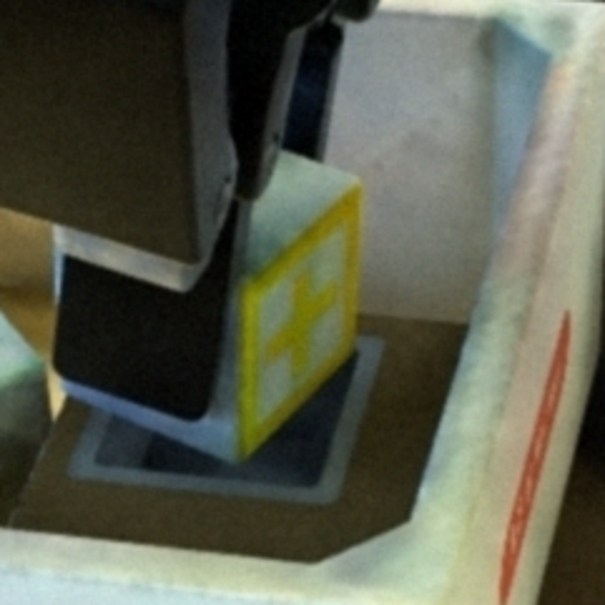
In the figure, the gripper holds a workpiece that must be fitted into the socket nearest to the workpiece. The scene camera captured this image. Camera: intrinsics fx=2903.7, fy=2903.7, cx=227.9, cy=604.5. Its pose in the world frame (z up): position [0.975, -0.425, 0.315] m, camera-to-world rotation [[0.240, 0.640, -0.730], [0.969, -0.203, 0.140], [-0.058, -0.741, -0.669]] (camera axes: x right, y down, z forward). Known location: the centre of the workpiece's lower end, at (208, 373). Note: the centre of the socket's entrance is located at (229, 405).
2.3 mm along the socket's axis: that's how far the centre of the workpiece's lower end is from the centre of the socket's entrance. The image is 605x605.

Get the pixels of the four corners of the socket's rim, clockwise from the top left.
(147, 328), (363, 349), (316, 489), (89, 464)
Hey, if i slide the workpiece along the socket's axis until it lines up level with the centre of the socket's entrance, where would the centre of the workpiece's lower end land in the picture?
(209, 387)
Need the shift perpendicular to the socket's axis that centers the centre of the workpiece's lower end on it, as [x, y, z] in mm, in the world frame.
[4.8, 1.6, 0.0]
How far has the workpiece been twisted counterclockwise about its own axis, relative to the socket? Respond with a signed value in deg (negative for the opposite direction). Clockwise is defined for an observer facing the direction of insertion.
-21
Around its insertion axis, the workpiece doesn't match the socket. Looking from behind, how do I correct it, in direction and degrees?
Counter-clockwise by 21°
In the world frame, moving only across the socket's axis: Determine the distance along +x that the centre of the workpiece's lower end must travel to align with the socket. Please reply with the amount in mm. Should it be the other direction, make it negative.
4.8
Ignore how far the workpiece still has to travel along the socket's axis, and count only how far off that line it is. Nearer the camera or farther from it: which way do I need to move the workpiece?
Nearer the camera.
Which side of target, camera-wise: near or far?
Far.
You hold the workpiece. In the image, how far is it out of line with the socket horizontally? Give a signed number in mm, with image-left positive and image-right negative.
+2.5 mm
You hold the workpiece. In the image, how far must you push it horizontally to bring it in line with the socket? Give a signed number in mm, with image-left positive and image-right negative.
-2.5 mm
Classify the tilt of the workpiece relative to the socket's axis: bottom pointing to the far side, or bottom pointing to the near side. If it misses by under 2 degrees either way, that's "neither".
neither
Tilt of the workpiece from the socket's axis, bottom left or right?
Left
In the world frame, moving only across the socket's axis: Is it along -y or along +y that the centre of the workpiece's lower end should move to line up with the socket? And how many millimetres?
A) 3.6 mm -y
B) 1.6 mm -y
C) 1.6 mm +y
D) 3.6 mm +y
C
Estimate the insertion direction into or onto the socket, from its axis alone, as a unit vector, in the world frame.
[0.00, 0.00, -1.00]
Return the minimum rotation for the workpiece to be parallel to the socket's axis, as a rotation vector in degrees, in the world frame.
[2, -1, 0]
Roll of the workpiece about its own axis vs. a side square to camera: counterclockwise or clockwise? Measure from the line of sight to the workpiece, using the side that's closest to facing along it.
Clockwise
